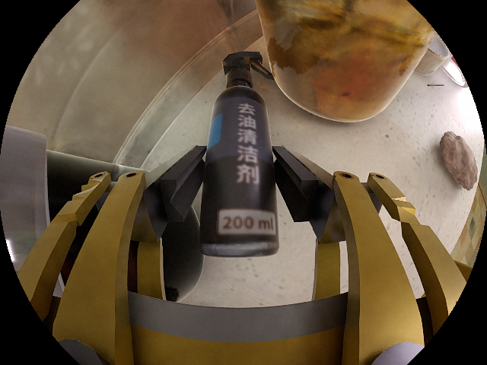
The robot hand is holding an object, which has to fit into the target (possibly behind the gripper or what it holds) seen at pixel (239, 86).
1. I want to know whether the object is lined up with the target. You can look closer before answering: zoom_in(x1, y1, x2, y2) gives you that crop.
zoom_in(190, 60, 300, 170)
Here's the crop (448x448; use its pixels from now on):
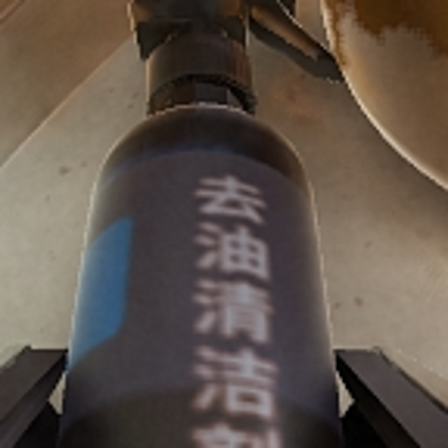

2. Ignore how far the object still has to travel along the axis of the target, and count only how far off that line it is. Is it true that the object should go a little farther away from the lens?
Yes

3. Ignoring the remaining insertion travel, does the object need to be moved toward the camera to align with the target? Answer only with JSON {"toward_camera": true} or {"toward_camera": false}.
{"toward_camera": false}

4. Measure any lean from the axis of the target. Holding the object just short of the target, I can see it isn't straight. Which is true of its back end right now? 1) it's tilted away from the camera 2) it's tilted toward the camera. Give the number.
2

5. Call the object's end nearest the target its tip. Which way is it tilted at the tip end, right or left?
right

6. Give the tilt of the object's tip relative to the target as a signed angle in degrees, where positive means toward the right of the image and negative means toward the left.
+3°

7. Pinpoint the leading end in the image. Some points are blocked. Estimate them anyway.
(203, 113)

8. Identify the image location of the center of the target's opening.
(202, 108)

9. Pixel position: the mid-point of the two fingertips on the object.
(201, 395)

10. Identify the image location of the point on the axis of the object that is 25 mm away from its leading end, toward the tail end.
(202, 171)

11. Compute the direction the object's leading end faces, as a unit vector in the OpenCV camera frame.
[-0.01, -0.92, 0.39]

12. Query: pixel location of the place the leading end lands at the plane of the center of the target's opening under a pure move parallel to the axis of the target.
(202, 99)
